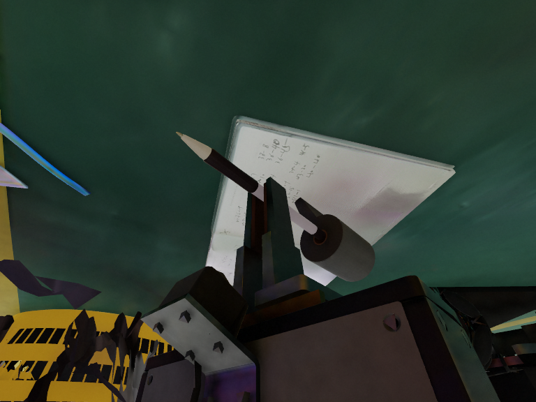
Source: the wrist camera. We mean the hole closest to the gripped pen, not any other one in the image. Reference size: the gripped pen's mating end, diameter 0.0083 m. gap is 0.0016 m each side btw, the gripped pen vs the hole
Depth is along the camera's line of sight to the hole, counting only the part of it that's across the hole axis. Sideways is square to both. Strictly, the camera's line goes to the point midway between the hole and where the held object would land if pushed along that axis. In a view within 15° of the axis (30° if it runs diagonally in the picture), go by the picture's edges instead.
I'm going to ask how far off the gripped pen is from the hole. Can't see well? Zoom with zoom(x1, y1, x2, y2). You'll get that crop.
zoom(270, 180, 370, 280)
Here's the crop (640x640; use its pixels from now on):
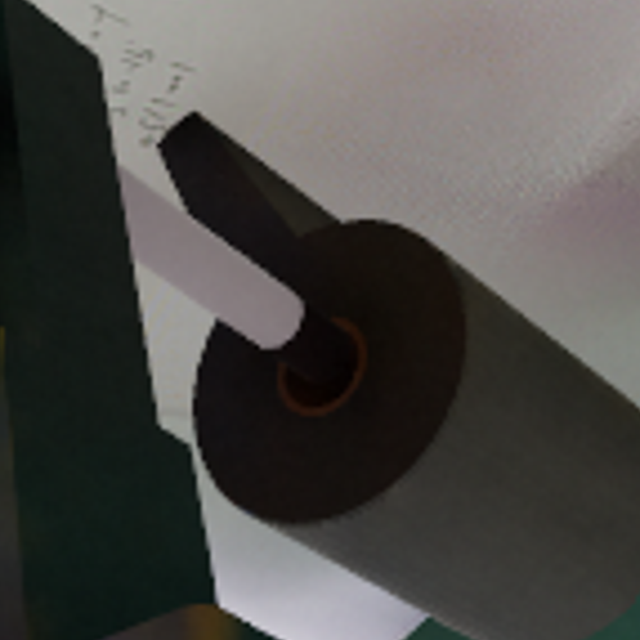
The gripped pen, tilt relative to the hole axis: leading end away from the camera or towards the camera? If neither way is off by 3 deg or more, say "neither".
neither
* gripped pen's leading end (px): (328, 356)
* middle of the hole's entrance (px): (321, 366)
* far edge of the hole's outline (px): (293, 347)
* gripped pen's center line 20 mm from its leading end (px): (238, 292)
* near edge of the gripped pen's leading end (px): (349, 370)
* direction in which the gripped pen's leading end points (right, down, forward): [0.67, 0.47, 0.58]
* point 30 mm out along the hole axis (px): (177, 269)
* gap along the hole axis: 0.2 mm
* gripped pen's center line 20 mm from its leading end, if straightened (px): (235, 293)
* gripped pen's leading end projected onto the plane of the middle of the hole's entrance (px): (328, 357)
